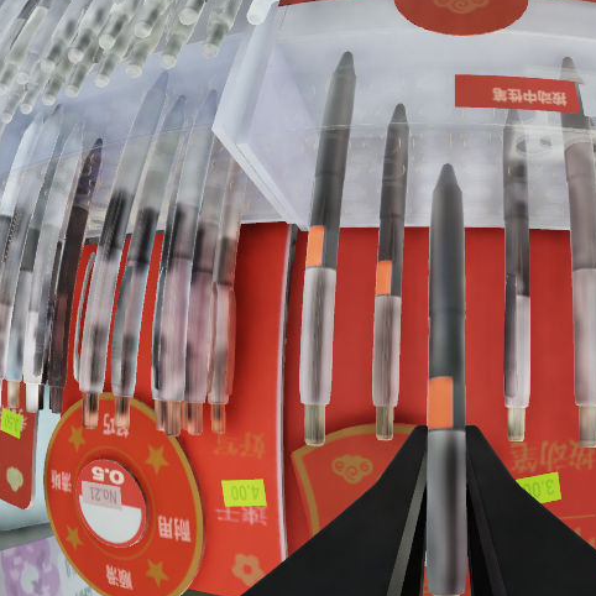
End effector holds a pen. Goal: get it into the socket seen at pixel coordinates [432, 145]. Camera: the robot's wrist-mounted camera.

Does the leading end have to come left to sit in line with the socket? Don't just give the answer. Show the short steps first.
Leading end at (447, 165), socket at (432, 145)
Gap along the axis ≈ 3.9 mm
Pushed straight in, it lands at (447, 156)
Its miss has a component of 15.5 px right
Scale that way ≈ 2.92 px/mm
Offset = 15.5 / 2.92 = 5.3 mm
Final answer: Yes
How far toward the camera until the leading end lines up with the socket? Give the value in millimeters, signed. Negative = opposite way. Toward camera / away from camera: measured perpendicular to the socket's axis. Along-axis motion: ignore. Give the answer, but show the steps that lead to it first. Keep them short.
Leading end at (447, 165), socket at (432, 145)
Gap along the axis ≈ 3.9 mm
Pushed straight in, it lands at (447, 156)
Its miss has a component of 11.0 px away from the camera
Scale that way ≈ 1.6 px/mm
Offset = 11.0 / 1.6 = 6.9 mm
Final answer: 6.9
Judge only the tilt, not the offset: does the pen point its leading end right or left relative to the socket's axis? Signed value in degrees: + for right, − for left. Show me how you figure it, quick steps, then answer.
Leading end at (447, 165)
50 mm back along its center line: (446, 292)
If it were straight, that would be at (446, 304)
The difference has a component of 0.4 px left
At about 3.37 px/mm, that's 0.4 / 3.37 = 0.1 mm
Its rear end leans asin(0.1 / 50) = 0° that way
Final answer: 0
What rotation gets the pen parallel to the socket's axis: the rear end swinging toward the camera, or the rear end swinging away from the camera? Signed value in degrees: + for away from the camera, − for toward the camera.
12
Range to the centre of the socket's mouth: 15.3 cm
